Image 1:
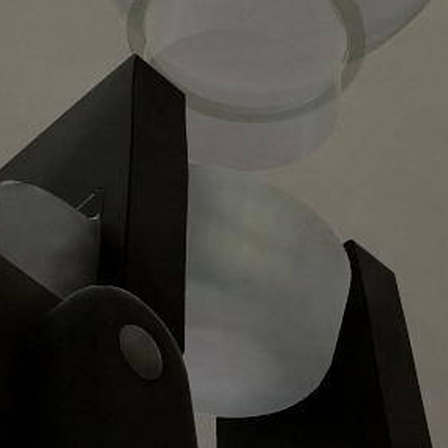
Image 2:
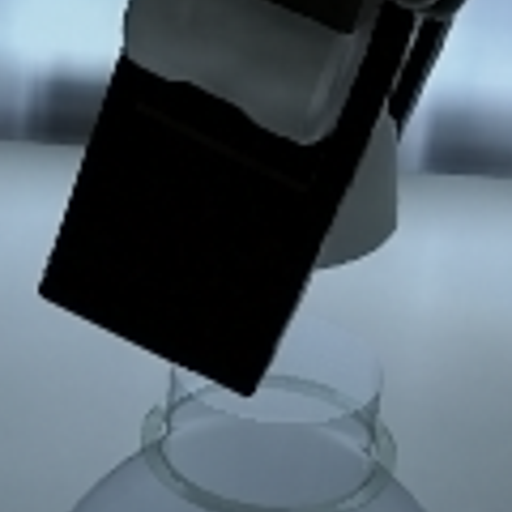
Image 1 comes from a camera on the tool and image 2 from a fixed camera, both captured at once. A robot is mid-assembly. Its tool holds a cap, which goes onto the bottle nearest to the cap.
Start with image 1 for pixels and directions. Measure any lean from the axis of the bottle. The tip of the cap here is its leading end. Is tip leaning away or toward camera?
toward
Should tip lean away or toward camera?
away
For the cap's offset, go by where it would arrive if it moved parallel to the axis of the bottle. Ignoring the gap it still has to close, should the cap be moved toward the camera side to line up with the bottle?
Yes
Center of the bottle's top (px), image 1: (237, 104)
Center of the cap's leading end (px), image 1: (215, 250)
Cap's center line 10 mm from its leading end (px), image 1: (191, 333)
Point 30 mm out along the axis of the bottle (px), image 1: (207, 335)
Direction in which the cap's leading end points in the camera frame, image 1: [0.19, -0.68, 0.71]
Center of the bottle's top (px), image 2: (277, 363)
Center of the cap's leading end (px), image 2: (253, 222)
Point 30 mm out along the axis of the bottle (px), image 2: (306, 98)
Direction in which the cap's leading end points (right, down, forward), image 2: [-0.02, 0.98, 0.22]
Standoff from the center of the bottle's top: 17.0 mm
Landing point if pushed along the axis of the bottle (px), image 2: (239, 367)
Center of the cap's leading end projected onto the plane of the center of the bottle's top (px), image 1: (231, 129)
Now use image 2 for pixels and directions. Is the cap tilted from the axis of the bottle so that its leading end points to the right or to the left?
Right
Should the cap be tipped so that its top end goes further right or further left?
right
